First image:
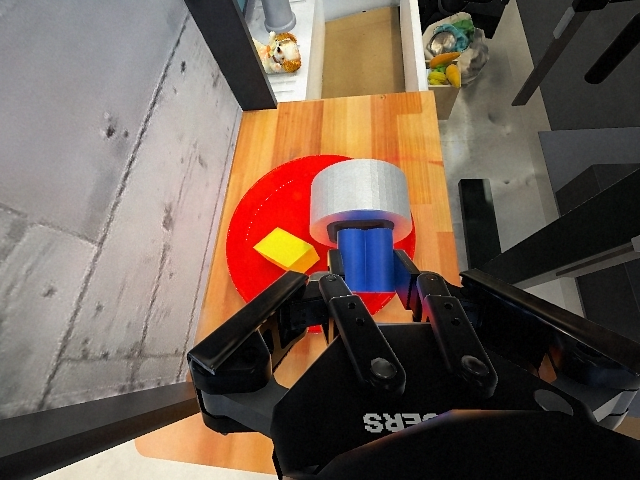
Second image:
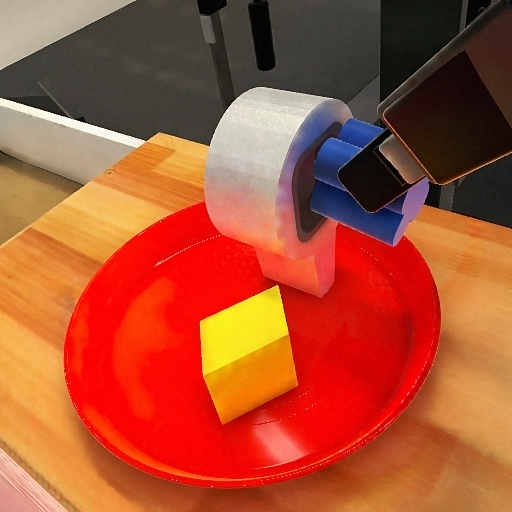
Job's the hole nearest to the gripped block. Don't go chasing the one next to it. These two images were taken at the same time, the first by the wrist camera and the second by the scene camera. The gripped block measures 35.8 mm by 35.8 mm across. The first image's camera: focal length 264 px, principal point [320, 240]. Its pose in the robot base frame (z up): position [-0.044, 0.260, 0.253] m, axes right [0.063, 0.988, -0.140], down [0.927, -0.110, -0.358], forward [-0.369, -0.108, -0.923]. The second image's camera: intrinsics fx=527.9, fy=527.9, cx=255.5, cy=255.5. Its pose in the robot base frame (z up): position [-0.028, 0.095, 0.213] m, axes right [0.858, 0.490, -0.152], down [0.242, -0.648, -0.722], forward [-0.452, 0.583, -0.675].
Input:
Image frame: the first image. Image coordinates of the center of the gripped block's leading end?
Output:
[363, 234]
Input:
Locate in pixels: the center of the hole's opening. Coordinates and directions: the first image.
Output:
[359, 233]
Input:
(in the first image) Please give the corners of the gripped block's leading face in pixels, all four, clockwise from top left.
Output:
[336, 228], [394, 227], [386, 239], [338, 240]
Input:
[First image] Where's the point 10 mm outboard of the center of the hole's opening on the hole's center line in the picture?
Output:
[360, 246]
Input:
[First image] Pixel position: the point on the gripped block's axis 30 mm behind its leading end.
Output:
[364, 278]
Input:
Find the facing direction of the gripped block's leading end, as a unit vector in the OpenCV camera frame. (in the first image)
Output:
[0.01, -0.98, 0.20]
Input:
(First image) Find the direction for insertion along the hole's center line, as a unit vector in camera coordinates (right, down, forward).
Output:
[0.02, -0.93, 0.36]
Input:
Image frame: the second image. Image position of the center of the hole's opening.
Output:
[321, 183]
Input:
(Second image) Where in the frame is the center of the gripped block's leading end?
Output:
[332, 165]
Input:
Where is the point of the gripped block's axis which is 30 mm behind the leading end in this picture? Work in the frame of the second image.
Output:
[396, 190]
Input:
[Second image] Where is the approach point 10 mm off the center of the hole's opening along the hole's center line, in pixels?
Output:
[341, 188]
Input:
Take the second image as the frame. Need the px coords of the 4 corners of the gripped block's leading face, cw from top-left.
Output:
[315, 150], [357, 110], [346, 176], [308, 218]
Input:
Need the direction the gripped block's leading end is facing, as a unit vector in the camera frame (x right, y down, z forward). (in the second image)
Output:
[-0.82, -0.42, 0.39]
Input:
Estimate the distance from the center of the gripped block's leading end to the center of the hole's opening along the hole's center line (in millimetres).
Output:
5 mm
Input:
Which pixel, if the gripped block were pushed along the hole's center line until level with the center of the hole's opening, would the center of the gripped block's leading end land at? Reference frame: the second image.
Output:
[322, 162]
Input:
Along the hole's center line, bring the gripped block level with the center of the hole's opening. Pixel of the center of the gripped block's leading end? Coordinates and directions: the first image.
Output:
[363, 228]
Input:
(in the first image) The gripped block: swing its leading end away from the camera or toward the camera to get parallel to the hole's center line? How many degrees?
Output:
away, 9°
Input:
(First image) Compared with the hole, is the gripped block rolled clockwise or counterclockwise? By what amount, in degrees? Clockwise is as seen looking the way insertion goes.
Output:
clockwise, 1°
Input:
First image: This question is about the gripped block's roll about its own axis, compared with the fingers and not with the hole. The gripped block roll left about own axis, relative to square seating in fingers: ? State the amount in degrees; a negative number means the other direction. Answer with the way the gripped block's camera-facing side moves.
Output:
6
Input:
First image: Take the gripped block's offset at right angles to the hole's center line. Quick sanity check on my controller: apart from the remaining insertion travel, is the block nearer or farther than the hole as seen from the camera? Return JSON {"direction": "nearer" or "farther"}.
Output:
{"direction": "nearer"}
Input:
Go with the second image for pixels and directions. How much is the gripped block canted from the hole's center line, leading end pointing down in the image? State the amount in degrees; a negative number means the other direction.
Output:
-8
